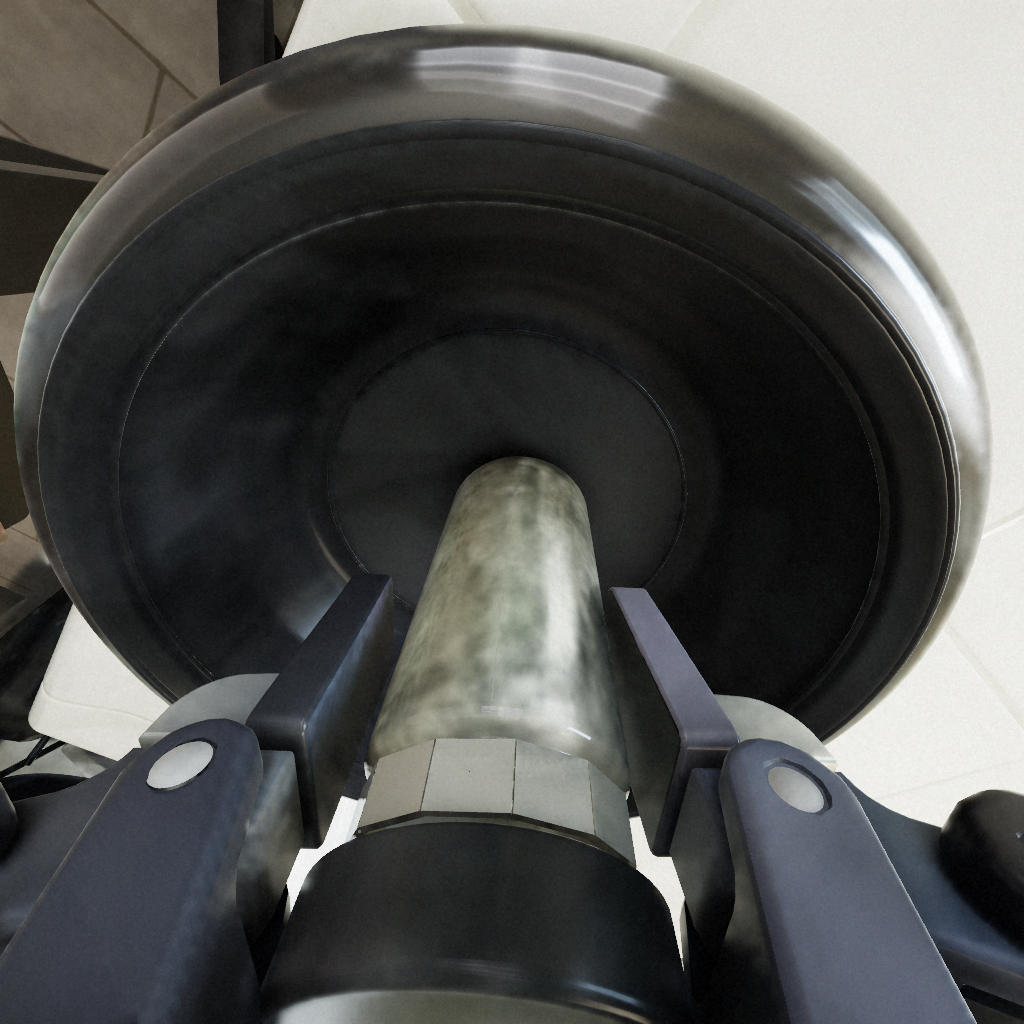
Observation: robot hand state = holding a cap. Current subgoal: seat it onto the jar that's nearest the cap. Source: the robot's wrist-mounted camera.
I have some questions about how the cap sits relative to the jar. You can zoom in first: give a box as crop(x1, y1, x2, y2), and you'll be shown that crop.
crop(240, 524, 740, 1024)
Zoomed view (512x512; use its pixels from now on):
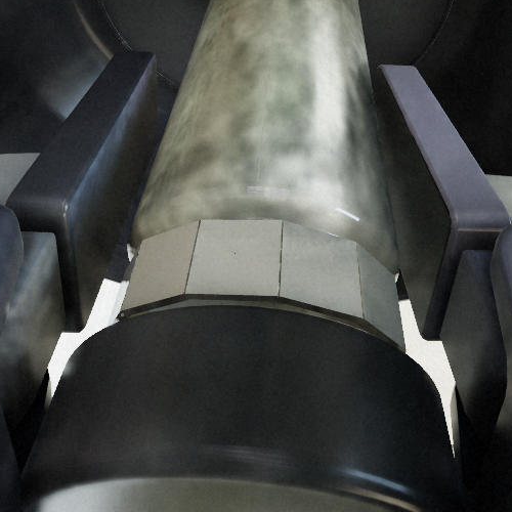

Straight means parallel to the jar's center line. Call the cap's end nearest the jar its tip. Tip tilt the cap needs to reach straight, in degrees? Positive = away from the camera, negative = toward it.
-6.2°

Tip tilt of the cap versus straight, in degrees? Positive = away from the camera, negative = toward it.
+6.2°

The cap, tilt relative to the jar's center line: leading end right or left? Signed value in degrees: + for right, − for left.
-0.4

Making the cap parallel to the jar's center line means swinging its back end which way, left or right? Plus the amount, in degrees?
0.4° left

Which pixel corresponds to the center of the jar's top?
(254, 359)

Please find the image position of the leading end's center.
(250, 404)

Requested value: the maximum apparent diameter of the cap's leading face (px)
376

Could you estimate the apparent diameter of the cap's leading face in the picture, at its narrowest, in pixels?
167

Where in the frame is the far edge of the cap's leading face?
(244, 471)

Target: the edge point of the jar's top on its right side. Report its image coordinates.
(404, 374)

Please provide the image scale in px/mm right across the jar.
7.8

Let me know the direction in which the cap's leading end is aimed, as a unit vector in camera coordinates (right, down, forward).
[0.05, -0.45, 0.89]

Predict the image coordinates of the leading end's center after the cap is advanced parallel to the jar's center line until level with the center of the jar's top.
(254, 359)

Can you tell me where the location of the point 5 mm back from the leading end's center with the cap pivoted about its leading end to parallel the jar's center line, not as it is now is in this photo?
(245, 467)
